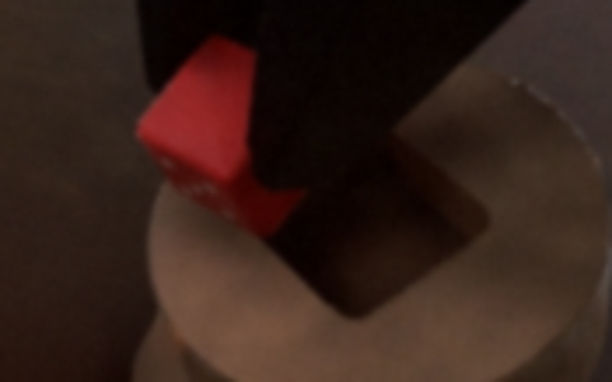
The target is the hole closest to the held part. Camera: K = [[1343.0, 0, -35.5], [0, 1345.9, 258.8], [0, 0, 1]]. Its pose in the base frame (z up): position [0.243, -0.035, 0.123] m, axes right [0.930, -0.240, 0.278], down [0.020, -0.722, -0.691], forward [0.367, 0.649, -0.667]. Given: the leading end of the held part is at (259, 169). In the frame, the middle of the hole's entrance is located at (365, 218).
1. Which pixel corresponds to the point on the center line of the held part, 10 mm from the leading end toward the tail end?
(229, 122)
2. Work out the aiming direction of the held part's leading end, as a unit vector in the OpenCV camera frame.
[0.47, 0.44, 0.77]
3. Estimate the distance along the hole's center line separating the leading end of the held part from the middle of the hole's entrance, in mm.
1.7
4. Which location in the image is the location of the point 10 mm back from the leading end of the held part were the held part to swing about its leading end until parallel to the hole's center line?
(243, 110)
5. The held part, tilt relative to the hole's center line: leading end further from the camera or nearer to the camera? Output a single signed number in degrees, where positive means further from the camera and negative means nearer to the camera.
6
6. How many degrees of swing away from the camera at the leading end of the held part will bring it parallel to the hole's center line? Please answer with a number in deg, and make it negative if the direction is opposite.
-6
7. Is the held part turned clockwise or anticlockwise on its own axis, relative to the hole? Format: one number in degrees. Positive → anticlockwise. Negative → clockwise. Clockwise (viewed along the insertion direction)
12
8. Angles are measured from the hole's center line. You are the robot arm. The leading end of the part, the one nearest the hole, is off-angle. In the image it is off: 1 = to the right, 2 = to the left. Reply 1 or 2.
1
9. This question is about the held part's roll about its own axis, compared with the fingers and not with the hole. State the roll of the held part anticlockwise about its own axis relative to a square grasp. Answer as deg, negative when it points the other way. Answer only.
11
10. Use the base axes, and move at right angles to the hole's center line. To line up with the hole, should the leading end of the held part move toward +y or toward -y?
-y
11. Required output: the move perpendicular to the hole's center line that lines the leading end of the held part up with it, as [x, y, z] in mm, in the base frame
[6.0, -10.5, 4.4]
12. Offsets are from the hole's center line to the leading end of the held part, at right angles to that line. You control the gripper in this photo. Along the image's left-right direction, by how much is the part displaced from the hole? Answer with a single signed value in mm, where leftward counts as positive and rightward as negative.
+9.7 mm
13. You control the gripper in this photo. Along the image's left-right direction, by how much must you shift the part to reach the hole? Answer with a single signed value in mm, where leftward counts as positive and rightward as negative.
-9.7 mm
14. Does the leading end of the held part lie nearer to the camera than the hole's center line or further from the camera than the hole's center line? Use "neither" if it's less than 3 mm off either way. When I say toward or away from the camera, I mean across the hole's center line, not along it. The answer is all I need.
Further
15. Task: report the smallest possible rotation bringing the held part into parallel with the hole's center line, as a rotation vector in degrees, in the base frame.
[-3, 10, -2]
